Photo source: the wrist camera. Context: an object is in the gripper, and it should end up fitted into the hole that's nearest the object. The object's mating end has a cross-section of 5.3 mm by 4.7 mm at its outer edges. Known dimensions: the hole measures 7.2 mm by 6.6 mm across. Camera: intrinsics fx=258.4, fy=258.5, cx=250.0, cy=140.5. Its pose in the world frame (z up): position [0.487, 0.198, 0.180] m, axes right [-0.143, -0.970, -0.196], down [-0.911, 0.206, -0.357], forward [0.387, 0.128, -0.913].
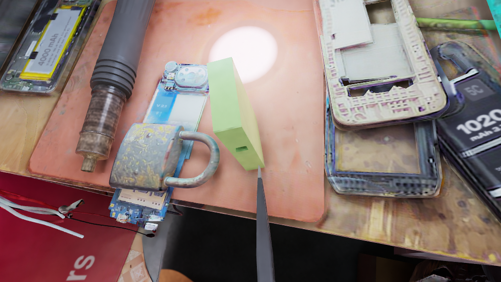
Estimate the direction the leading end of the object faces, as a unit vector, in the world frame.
[1.00, -0.10, -0.03]

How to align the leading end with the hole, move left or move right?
left

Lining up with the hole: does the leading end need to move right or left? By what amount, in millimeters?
left, 8.5 mm

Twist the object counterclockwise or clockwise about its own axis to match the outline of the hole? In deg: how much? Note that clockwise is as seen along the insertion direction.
Unclear from this view: somewhere between 27 degrees clockwise and 21 degrees counterclockwise. I'd look again from closer, or from another side.

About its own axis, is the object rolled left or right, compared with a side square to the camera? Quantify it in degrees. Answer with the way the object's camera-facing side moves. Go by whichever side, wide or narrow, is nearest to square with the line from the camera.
Unclear from this view: somewhere between 35 degrees left and 12 degrees right. I'd look again from closer, or from another side.

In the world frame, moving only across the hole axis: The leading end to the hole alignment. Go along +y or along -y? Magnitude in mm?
+y, 8.6 mm

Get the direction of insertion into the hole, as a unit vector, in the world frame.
[1.00, 0.00, 0.00]
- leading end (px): (259, 165)
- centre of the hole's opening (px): (241, 149)
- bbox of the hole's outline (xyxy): [233, 145, 248, 152]
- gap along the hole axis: 11.7 mm
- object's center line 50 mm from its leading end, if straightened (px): (275, 267)
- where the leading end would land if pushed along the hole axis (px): (255, 145)
